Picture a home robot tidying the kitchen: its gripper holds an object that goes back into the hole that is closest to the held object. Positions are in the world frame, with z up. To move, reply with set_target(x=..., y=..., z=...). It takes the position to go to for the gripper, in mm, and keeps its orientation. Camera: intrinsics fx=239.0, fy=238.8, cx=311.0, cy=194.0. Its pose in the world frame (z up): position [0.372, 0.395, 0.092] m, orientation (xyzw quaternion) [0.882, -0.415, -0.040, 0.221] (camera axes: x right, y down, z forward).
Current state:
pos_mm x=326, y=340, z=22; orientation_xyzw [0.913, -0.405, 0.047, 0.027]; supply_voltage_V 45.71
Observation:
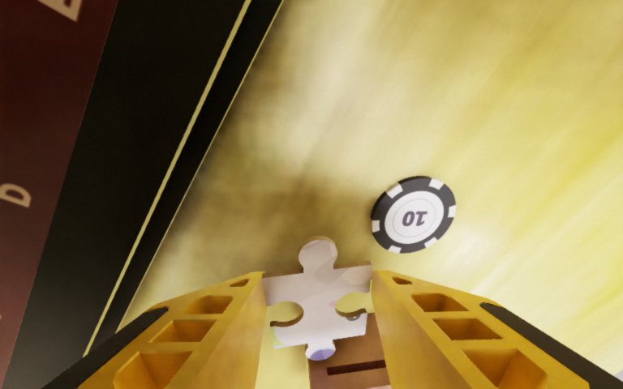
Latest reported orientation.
[0.913, -0.405, 0.047, 0.027]
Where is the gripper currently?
x=326, y=340, z=22
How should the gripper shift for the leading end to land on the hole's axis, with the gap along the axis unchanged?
set_target(x=342, y=323, z=27)
